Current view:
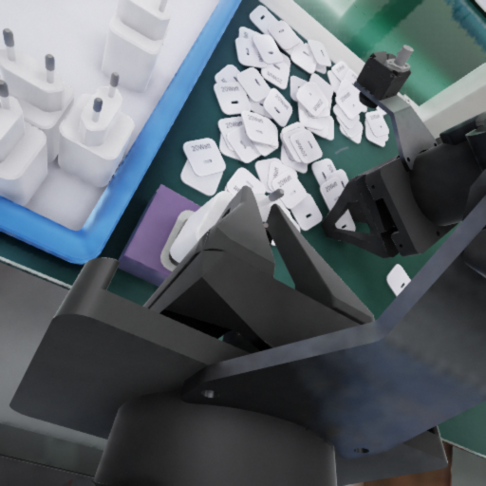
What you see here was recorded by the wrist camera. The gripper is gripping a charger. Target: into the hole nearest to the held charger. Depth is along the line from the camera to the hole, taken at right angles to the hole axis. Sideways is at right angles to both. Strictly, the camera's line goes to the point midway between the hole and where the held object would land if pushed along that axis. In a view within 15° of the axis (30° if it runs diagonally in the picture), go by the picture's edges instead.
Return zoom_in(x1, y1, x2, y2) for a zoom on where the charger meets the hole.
zoom_in(80, 160, 260, 340)
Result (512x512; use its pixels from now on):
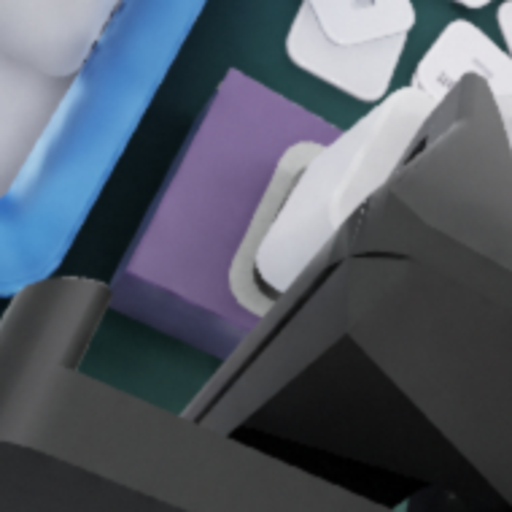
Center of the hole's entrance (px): (341, 253)
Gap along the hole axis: 17 mm
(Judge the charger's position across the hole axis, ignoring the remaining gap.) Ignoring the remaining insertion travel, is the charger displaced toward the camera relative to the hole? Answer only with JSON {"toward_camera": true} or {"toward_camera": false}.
{"toward_camera": true}
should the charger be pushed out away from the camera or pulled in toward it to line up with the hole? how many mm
pushed out away from the camera, 6 mm
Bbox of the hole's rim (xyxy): [243, 154, 429, 353]
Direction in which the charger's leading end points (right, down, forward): [-0.47, 0.21, 0.86]
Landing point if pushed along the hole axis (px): (321, 264)
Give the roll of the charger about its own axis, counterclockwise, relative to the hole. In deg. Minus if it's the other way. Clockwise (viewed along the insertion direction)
-5.9
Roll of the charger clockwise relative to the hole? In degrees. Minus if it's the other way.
5.9
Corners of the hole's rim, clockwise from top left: (304, 154), (429, 223), (379, 353), (243, 286)
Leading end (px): (348, 248)
